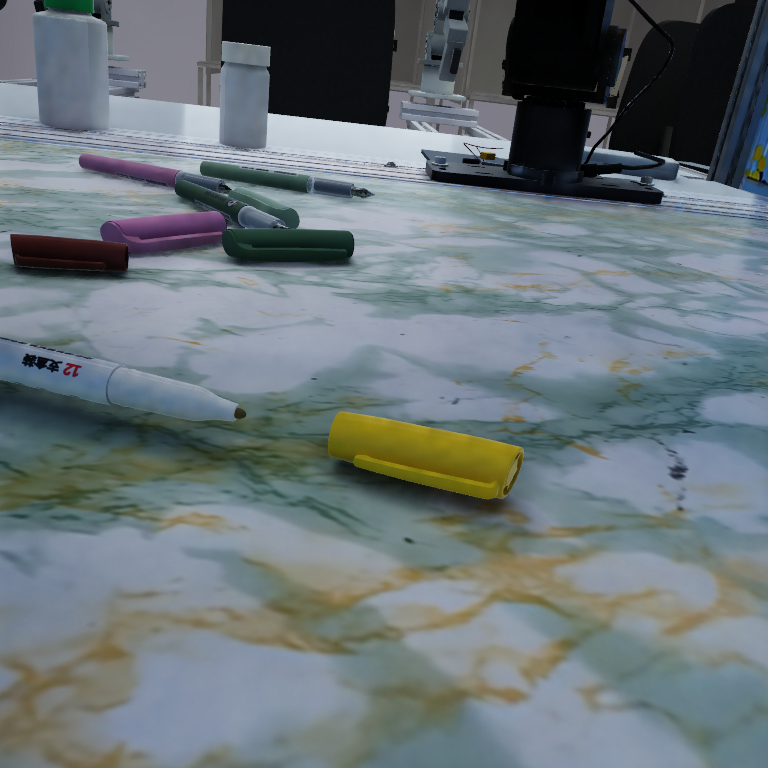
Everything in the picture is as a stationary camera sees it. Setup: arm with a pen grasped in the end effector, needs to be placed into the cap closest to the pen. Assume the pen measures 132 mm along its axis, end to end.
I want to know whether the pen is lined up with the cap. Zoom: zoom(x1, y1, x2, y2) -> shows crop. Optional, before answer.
zoom(100, 280, 380, 560)
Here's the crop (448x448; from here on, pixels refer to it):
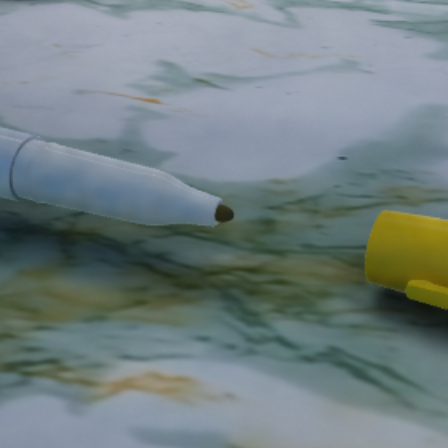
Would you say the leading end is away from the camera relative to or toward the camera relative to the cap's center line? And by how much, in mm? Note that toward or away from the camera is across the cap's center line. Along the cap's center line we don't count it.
toward, 5.8 mm
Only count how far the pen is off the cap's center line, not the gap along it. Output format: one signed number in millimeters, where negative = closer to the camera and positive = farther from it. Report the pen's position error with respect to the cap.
-5.8
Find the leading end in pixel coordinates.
[233, 216]
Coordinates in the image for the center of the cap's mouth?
[376, 246]
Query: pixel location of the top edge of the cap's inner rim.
[384, 213]
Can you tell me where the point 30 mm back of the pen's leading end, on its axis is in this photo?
[45, 172]
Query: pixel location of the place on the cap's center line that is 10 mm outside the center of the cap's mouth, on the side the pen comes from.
[311, 231]
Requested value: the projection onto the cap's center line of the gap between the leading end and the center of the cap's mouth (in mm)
19.7 mm
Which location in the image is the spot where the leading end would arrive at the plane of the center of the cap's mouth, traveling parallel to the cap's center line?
[365, 245]
